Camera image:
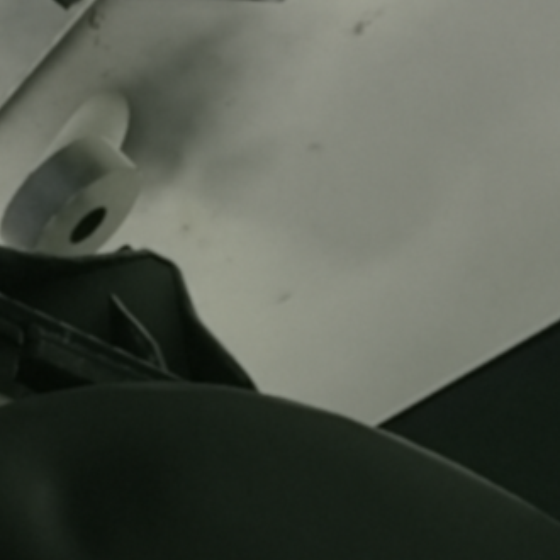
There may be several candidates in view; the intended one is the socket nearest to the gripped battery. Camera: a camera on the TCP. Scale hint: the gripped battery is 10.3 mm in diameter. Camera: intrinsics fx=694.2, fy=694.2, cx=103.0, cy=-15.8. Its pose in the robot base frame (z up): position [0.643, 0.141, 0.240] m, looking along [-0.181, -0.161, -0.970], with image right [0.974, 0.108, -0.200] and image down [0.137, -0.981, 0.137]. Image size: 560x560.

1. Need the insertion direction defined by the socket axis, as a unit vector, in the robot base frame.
[-0.80, 0.36, -0.48]

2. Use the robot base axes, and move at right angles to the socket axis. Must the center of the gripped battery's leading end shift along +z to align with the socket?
Yes

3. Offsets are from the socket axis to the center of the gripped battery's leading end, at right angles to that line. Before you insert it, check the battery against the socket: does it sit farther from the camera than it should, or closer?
Farther

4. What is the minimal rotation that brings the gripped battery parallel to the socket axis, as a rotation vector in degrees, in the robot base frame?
[0, -1, 0]

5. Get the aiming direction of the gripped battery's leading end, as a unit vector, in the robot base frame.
[-0.81, 0.35, -0.47]

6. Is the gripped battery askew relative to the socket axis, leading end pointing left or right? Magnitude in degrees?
0.7 degrees left

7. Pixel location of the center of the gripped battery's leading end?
x=114, y=252

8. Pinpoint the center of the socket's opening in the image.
x=88, y=225

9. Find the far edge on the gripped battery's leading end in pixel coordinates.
x=117, y=256

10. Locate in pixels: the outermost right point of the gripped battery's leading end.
x=125, y=240

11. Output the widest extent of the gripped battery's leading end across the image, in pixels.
33

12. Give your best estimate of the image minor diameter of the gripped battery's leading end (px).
10

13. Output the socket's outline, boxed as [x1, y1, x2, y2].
[70, 206, 106, 243]

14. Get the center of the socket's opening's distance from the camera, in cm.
21.8 cm

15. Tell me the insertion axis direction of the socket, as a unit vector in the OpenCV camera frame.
[-0.65, -0.52, 0.55]

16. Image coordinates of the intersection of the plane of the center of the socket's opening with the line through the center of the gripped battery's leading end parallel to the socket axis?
x=96, y=232

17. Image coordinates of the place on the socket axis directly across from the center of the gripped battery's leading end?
x=106, y=246
